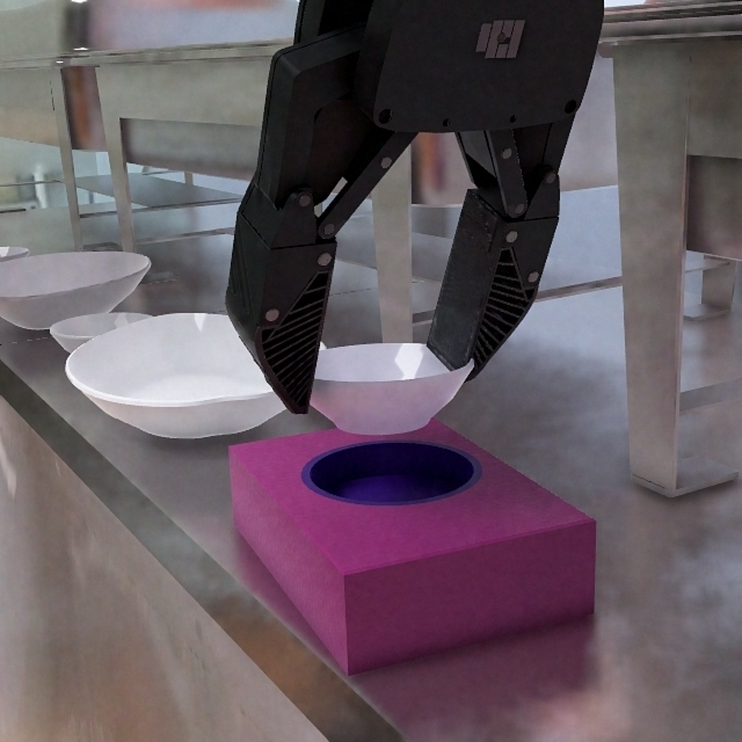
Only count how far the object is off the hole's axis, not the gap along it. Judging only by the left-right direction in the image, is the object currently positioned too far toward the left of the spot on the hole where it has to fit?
Yes

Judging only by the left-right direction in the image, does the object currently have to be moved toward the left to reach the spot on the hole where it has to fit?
No

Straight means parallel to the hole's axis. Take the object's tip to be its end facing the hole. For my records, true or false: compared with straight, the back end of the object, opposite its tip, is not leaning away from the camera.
False

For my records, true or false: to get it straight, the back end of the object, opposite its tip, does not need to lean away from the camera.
True
